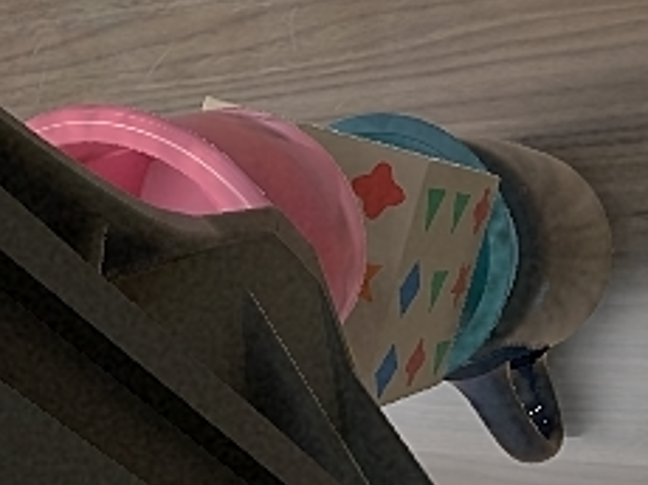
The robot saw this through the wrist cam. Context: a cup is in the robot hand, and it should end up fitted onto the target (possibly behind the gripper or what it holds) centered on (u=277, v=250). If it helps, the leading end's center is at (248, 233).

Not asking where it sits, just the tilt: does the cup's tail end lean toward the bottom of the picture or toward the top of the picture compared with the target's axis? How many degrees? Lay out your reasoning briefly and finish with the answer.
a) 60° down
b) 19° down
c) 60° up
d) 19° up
Leading end at (248, 233)
10 mm back along its center line: (224, 249)
If it were straight, that would be at (223, 232)
The difference has a component of 16.5 px toward the bottom of the picture
At about 5.11 px/mm, that's 16.5 / 5.11 = 3.2 mm
Its tail end leans asin(3.2 / 10) = 19° that way, so its leading end points toward the top of the picture
Answer: b

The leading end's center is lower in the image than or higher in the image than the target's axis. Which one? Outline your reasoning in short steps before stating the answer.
Leading end at (248, 233), target at (277, 250)
Gap along the axis ≈ 15.0 mm
Pushed straight on, it lands at (281, 234)
Its miss has a component of 16.1 px toward the top of the picture
Scale that way ≈ 4.59 px/mm
Offset = 16.1 / 4.59 = 3.5 mm
Answer: Higher

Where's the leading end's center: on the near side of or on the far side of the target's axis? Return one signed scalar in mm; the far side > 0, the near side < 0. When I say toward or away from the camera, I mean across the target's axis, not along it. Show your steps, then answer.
Leading end at (248, 233), target at (277, 250)
Gap along the axis ≈ 15.0 mm
Pushed straight on, it lands at (281, 234)
Its miss has a component of 3.4 px to the near side
Scale that way ≈ 4.08 px/mm
Offset = 3.4 / 4.08 = 0.8 mm
Answer: -0.8

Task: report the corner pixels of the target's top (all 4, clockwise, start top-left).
(203, 93), (432, 157), (358, 420), (140, 332)

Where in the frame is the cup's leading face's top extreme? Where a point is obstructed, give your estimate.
(229, 106)

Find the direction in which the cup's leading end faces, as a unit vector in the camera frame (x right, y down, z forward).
[0.38, -0.29, 0.88]

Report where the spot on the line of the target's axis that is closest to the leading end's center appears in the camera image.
(244, 250)

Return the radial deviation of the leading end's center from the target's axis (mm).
3.6 mm
